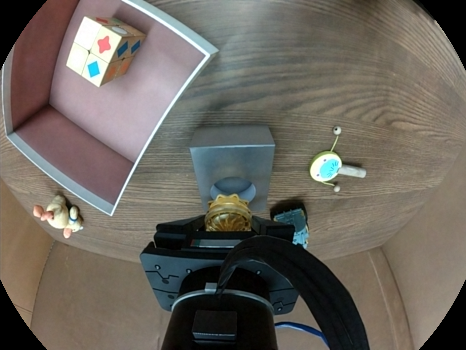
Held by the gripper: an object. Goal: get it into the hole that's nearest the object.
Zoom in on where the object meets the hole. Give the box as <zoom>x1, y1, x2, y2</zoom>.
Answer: <zoom>180, 140, 290, 250</zoom>
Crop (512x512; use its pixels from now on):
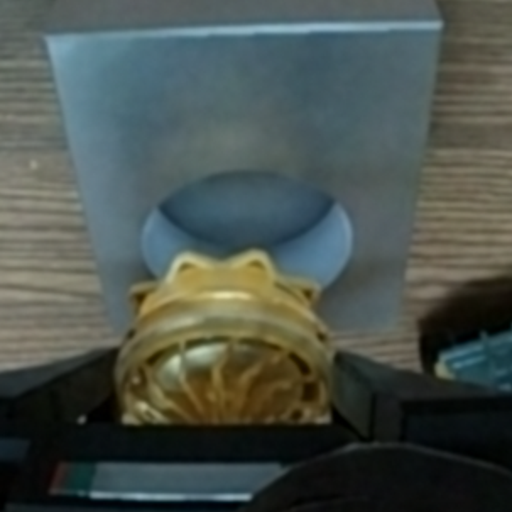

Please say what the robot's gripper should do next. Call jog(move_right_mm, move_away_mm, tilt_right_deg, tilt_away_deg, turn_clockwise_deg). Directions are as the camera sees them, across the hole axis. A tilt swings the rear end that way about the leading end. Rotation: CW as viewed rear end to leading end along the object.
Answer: jog(5.5, -9.7, 0, 5, 0)

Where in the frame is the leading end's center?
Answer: (226, 321)

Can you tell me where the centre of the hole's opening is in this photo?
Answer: (247, 247)

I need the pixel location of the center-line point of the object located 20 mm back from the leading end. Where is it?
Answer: (225, 385)

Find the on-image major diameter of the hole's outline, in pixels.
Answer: 209

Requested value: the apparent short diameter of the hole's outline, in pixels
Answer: 141

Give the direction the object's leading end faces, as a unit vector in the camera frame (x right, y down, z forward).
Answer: [-0.01, -0.60, 0.80]

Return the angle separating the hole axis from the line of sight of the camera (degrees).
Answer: 47.9

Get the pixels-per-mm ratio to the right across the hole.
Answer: 4.0

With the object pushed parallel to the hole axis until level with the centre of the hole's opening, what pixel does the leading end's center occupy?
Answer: (226, 272)

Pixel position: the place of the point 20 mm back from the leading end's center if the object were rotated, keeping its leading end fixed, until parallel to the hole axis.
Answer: (226, 389)
